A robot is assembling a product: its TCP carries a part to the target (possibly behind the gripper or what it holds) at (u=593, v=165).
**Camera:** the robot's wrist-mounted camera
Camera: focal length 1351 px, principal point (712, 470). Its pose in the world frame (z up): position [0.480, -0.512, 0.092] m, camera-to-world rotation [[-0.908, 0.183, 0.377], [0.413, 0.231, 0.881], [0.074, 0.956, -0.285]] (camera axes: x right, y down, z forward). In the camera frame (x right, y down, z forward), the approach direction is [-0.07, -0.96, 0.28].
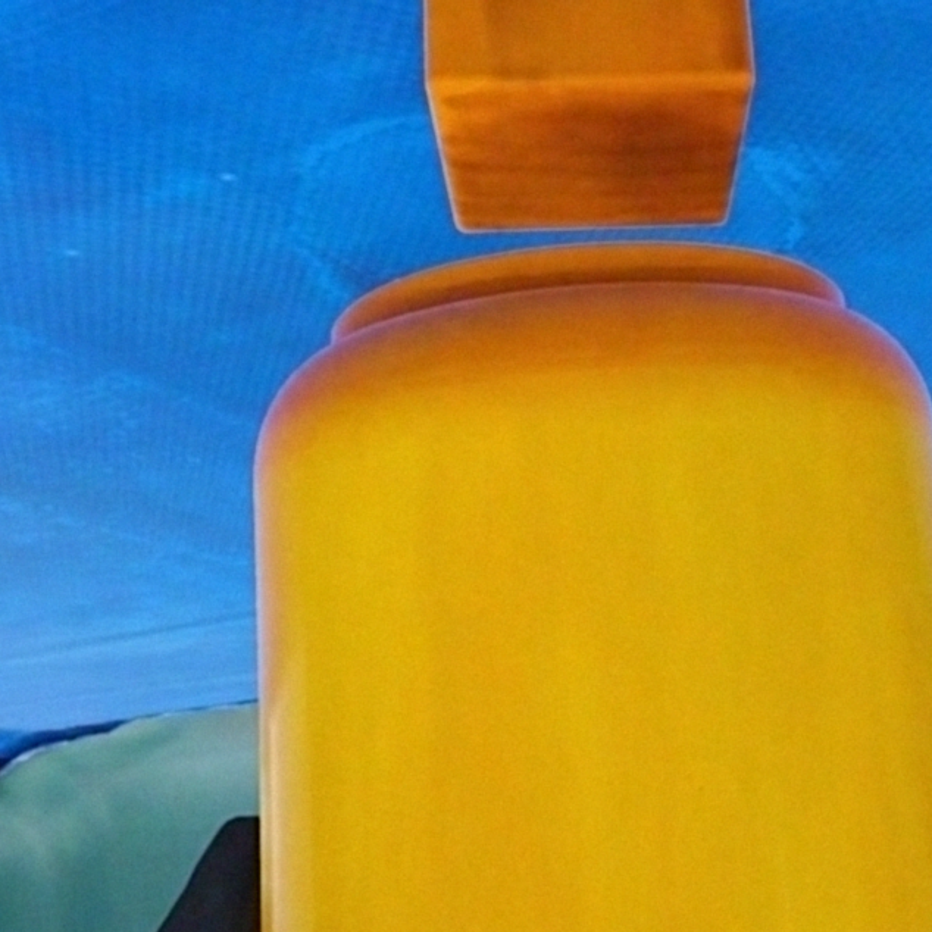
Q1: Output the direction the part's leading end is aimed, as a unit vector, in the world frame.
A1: [-0.03, -0.12, -0.99]

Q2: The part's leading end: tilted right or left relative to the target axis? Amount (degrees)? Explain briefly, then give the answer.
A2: Leading end at (592, 325)
30 mm back along its center line: (624, 726)
If it were straight, that would be at (613, 724)
The difference has a component of 11.1 px right
At about 14.16 px/mm, that's 11.1 / 14.16 = 0.8 mm
Its rear end leans asin(0.8 / 30) = 2° that way, so its leading end points left
=> left, 2°

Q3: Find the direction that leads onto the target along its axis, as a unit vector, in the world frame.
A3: [0.00, 0.00, -1.00]

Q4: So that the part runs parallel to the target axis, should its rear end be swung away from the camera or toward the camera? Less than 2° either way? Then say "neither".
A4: toward

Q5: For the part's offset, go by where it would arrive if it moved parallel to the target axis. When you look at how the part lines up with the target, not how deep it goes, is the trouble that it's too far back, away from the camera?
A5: No

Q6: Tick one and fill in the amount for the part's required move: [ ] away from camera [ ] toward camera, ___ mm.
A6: Away from camera, 7.8 mm

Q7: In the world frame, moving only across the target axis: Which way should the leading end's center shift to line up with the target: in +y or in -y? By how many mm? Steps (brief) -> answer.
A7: Move right ≈ 0.8 mm, along [-0.88, 0.47, 0.00]
Move away from the camera ≈ 7.8 mm, along [0.47, 0.88, 0.00]
y: 0.8 × 0.47 + 7.8 × 0.88 = 7.2 mm
=> +y, 7.2 mm

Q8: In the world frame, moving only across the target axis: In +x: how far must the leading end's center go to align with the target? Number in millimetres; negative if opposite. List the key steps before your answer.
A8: Move right ≈ 0.8 mm, along [-0.88, 0.47, 0.00]
Move away from the camera ≈ 7.8 mm, along [0.47, 0.88, 0.00]
x: 0.8 × -0.88 + 7.8 × 0.47 = 3.0 mm
=> 3.0

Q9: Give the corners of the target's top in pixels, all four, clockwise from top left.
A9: (421, 85), (760, 79), (729, 229), (454, 237)

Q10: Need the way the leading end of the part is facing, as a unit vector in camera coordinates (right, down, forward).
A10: [-0.09, -0.98, 0.16]

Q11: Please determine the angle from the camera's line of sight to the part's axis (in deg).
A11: 74°

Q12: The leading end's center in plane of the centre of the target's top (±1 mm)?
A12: no

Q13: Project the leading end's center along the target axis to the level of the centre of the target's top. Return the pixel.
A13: (581, 116)
